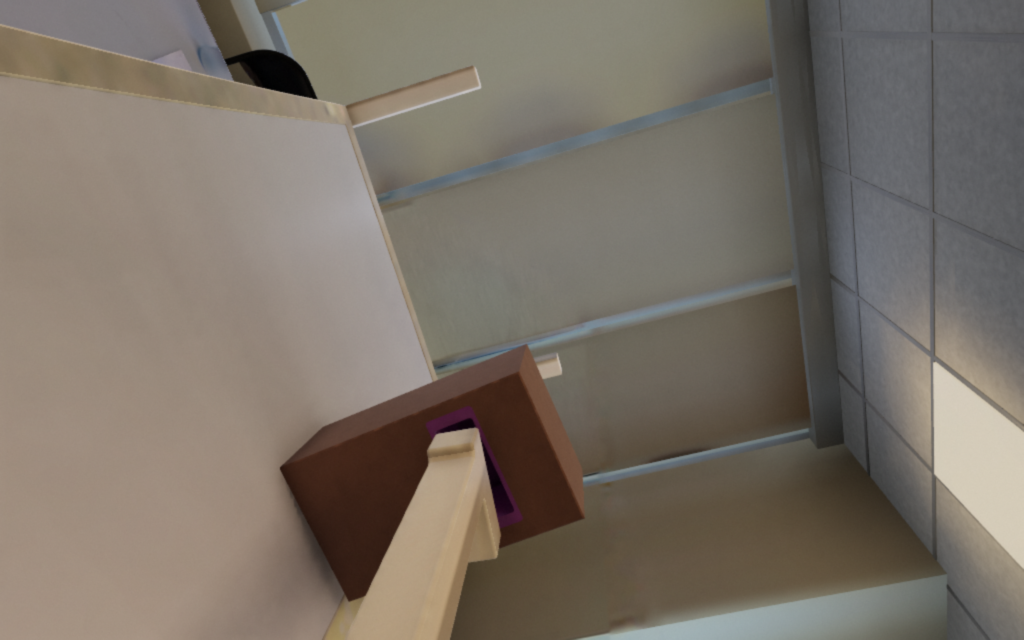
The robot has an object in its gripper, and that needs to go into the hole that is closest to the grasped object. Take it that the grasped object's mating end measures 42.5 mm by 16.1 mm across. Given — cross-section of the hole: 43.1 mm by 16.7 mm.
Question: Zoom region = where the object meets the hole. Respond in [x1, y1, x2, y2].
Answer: [310, 260, 690, 640]
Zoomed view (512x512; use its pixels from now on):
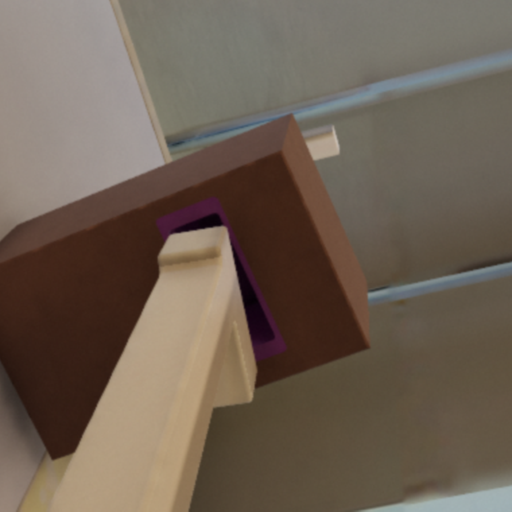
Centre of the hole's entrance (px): [221, 285]
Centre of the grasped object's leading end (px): [213, 302]
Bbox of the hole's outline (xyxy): [166, 211, 276, 357]
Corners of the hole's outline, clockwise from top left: [166, 231], [217, 211], [276, 338], [226, 357]
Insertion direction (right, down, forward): [0.09, -0.19, 0.98]
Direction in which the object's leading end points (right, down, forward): [0.07, -0.19, 0.98]
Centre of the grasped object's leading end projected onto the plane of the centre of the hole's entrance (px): [226, 265]
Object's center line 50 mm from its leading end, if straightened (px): [176, 410]
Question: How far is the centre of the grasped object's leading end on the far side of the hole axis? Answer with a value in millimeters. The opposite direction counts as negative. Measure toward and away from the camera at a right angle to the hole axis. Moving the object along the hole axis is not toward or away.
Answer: -6.6
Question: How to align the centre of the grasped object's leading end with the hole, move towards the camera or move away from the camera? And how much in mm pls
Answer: Away, 6.6 mm
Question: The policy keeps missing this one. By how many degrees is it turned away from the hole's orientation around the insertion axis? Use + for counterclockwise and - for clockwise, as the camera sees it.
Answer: -13°
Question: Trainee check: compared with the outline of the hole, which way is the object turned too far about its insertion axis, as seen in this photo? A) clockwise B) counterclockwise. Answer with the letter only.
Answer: A
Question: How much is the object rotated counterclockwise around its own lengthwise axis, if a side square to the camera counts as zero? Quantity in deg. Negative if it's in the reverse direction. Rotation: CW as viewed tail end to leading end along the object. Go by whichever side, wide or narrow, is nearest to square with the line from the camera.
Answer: 27
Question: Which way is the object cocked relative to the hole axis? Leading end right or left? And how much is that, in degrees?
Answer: Left, 1°
